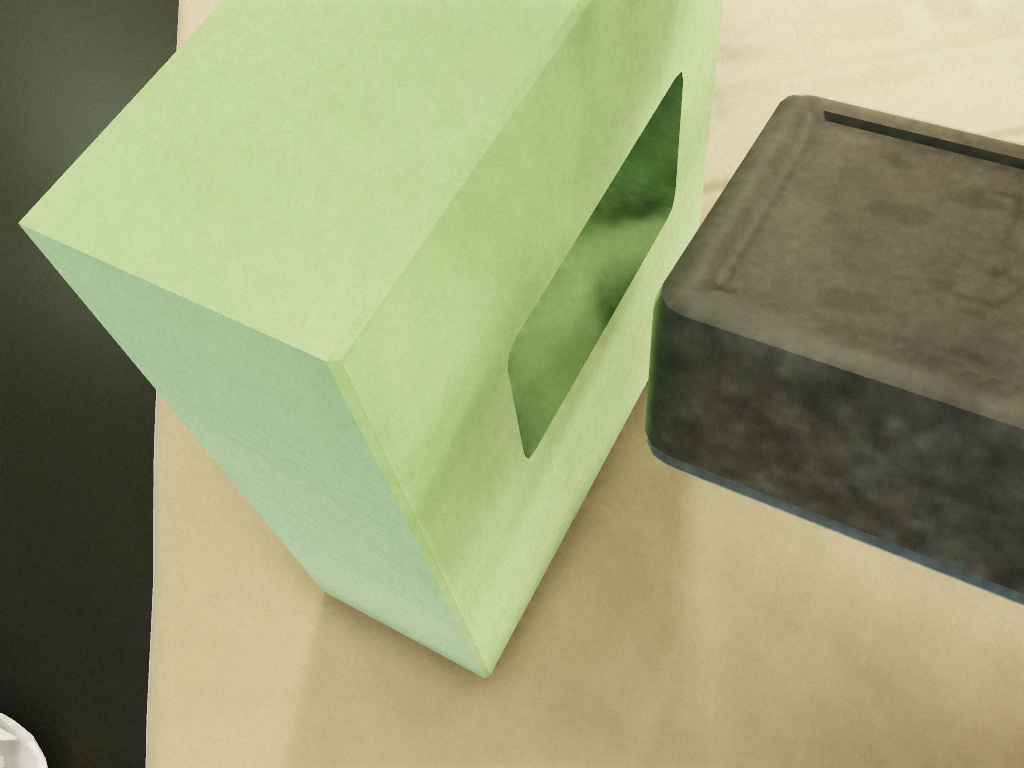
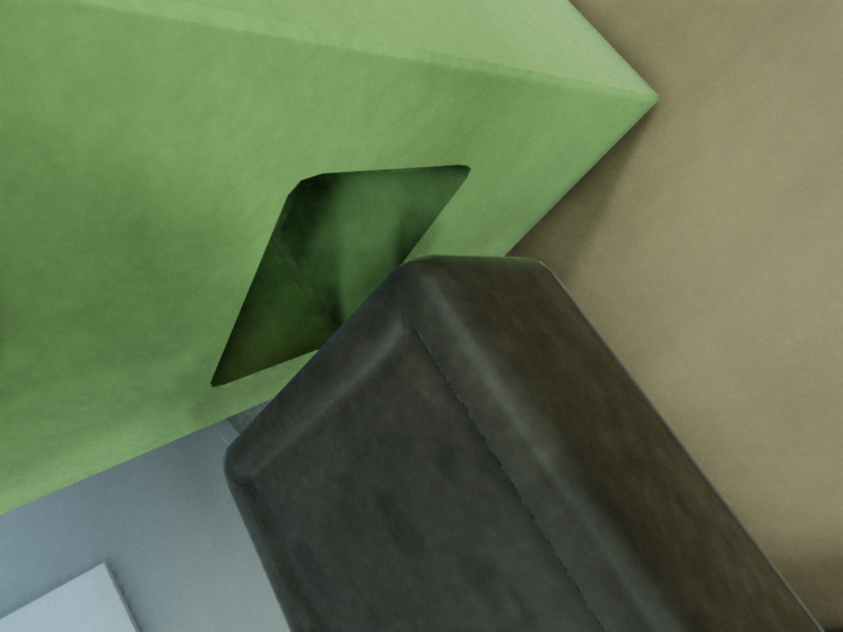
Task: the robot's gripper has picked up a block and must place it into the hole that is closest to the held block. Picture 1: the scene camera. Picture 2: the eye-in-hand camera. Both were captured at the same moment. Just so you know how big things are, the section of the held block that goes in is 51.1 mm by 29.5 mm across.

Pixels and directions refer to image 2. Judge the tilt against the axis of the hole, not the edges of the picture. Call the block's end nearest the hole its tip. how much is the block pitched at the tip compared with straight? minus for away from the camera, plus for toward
-3°

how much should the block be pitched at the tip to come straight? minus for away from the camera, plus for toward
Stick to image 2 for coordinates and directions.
+3°

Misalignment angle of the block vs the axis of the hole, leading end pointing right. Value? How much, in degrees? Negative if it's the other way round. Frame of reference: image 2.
+2

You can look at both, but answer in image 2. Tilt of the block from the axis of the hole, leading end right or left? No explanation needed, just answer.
right

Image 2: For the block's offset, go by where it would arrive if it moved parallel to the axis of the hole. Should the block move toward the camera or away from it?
away

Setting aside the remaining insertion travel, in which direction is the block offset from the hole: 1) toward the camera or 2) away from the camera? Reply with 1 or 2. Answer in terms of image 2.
1

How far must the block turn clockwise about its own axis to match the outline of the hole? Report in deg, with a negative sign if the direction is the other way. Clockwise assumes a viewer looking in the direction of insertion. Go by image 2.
-12

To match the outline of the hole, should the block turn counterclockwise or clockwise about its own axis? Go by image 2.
counterclockwise
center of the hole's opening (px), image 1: [603, 268]
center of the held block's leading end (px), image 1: [710, 264]
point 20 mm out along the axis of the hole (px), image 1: [734, 317]
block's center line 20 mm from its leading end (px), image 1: [854, 308]
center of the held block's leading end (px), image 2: [368, 352]
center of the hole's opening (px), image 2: [329, 288]
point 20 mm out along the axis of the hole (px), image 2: [393, 389]
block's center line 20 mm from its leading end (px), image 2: [439, 476]
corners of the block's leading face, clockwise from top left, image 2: [407, 242], [528, 248], [350, 405], [214, 452]
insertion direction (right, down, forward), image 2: [-0.55, -0.80, 0.23]
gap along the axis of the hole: 14.2 mm
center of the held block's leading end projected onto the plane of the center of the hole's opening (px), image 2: [320, 276]
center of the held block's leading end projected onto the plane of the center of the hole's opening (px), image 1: [617, 230]
